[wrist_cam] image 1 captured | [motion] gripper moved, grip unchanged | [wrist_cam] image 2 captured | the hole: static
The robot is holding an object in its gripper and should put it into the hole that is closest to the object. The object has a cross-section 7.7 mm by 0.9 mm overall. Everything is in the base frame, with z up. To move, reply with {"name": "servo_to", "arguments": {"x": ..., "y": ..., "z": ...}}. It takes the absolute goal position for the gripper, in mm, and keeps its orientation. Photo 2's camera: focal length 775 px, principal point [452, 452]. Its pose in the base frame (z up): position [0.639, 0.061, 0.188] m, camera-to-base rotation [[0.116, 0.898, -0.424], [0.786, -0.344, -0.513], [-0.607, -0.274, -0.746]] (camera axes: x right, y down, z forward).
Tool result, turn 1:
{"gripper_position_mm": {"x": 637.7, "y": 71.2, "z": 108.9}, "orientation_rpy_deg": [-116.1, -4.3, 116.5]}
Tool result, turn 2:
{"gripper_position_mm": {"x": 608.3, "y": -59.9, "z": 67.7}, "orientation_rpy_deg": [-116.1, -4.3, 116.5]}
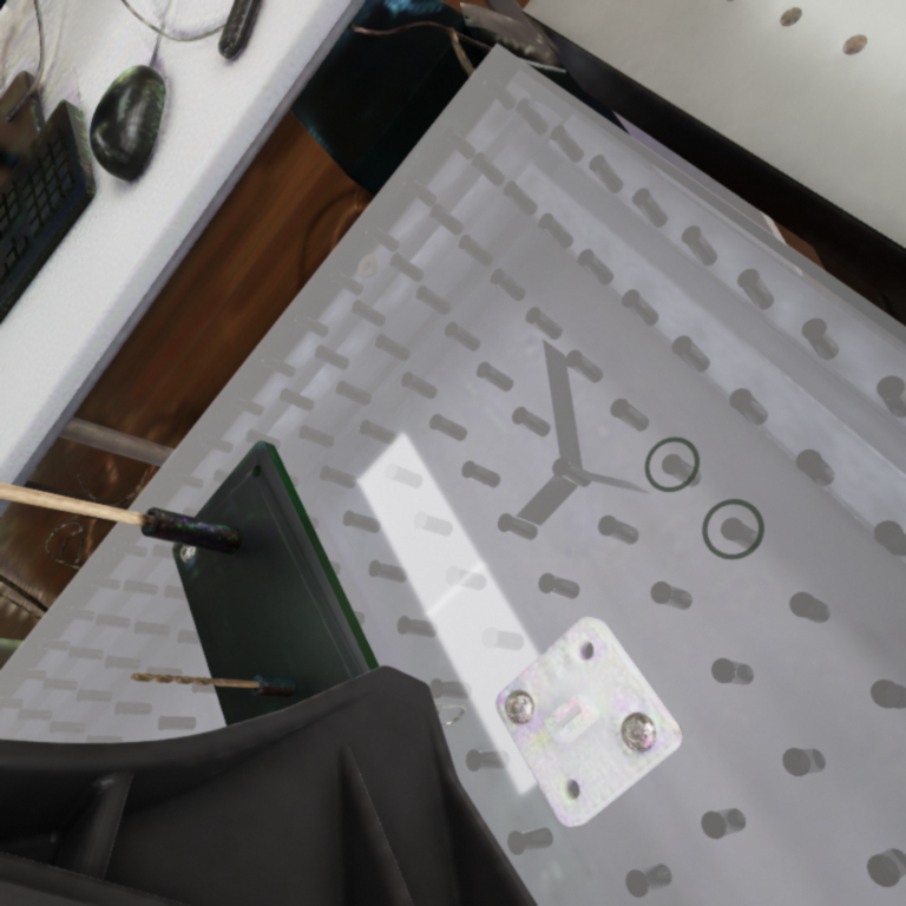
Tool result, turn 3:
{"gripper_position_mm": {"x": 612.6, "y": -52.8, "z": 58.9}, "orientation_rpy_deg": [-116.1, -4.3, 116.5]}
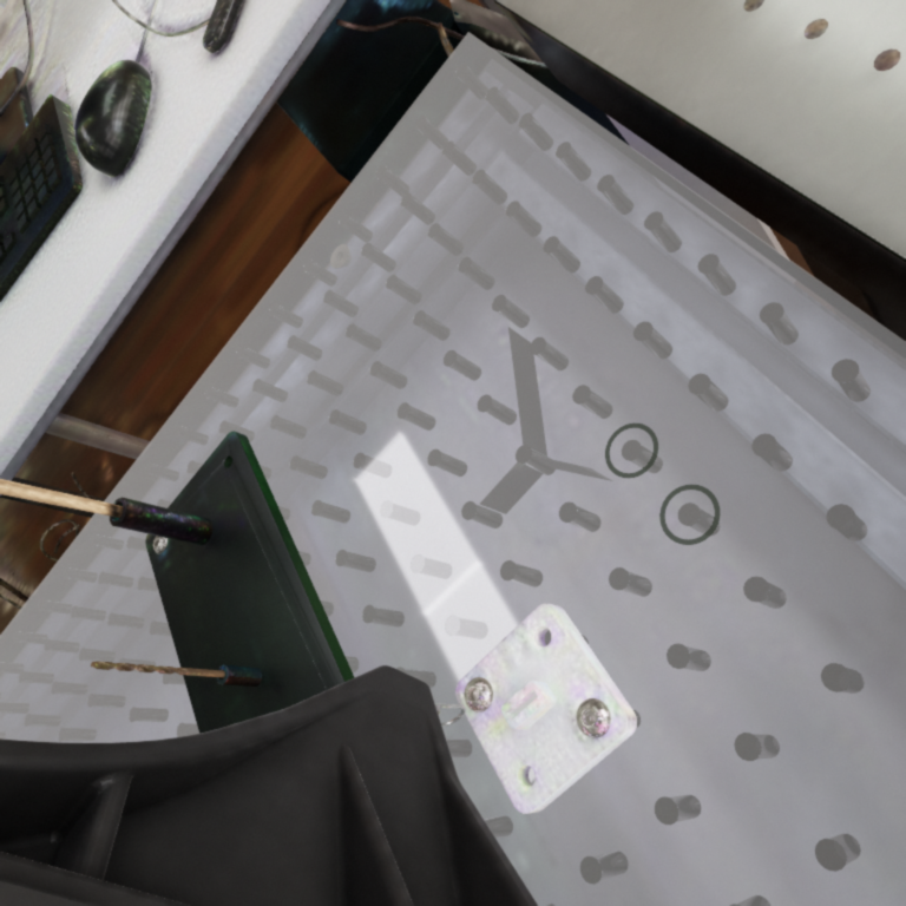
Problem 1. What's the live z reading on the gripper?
58.9
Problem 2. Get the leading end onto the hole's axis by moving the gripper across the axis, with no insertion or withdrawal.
{"name": "servo_to", "arguments": {"x": 609.0, "y": -54.3, "z": 58.9}}
